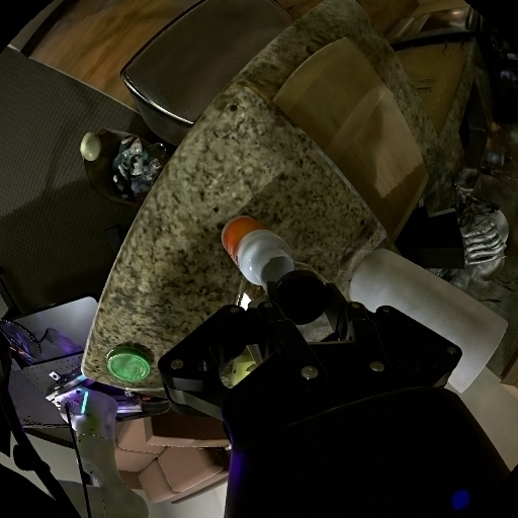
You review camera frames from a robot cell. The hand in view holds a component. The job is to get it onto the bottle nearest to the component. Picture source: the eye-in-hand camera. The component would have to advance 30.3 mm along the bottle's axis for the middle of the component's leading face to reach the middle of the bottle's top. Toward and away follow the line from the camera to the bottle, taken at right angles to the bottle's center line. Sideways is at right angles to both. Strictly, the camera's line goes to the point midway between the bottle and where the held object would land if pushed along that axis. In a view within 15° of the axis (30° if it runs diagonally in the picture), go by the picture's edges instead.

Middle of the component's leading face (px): [298, 293]
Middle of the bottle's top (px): [278, 272]
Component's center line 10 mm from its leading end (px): [301, 299]
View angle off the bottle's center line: 40 degrees
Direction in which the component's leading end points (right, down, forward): [-0.03, -0.31, 0.95]
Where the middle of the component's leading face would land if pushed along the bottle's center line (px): [280, 275]
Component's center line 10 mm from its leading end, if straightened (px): [305, 300]
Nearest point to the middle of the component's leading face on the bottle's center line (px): [296, 290]

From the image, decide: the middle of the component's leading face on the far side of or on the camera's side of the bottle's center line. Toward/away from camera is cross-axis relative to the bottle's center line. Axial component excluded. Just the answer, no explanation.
Far side

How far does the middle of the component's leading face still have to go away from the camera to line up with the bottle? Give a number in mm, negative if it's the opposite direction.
-3.7

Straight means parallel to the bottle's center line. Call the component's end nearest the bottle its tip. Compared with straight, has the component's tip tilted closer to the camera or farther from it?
Farther from the camera.

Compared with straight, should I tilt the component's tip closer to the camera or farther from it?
Closer to the camera.

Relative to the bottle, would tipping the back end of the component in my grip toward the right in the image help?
Yes

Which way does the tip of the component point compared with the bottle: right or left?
Right
